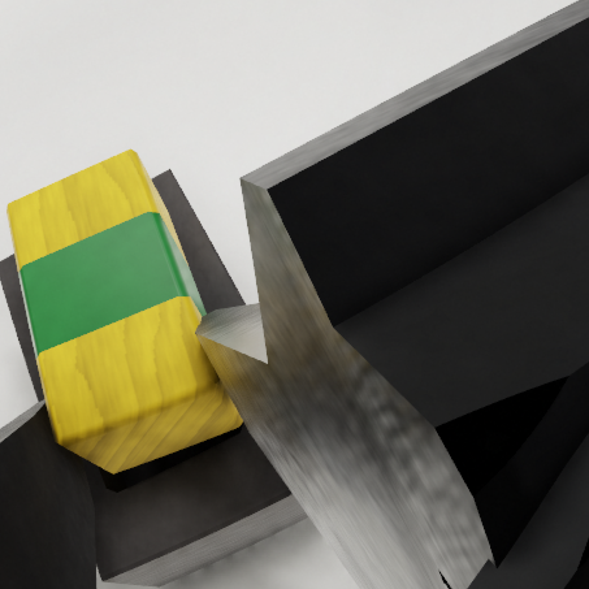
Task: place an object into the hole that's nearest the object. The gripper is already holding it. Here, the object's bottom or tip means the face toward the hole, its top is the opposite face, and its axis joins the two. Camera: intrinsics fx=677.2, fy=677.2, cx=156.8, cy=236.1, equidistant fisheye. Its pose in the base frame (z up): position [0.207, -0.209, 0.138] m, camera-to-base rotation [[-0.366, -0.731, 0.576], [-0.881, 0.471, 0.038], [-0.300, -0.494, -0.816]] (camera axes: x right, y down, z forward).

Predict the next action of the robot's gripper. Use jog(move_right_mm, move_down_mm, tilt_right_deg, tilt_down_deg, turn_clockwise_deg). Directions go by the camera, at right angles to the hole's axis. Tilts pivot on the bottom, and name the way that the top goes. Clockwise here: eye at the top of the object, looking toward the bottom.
jog(-2.6, 1.9, -1, 0, -6)
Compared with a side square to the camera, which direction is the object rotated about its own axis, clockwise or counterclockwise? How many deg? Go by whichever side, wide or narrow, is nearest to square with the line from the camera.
20° clockwise
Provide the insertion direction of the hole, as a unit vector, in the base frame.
[0.00, 0.00, -1.00]
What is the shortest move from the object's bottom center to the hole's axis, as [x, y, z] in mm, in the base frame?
[-0.7, 3.2, 0.0]
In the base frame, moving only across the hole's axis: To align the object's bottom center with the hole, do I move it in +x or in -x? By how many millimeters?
1 mm -x
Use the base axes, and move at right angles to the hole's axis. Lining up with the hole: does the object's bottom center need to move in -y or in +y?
+y
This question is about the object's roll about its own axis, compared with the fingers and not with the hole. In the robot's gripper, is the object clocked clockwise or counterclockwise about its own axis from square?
Clockwise
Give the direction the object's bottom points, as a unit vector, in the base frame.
[0.00, 0.01, -1.00]
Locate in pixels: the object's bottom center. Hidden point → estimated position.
(140, 335)
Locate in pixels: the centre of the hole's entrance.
(128, 349)
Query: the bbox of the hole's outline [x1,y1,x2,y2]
[32, 221, 248, 496]
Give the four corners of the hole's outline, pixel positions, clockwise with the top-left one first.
(32, 282), (145, 221), (248, 428), (109, 496)
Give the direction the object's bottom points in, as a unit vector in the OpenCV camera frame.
[0.29, 0.50, 0.82]
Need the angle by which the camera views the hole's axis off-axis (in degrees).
29
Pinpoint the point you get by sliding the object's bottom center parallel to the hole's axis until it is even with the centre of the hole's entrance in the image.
(142, 337)
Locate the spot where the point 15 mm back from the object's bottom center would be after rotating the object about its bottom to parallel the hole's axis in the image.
(110, 300)
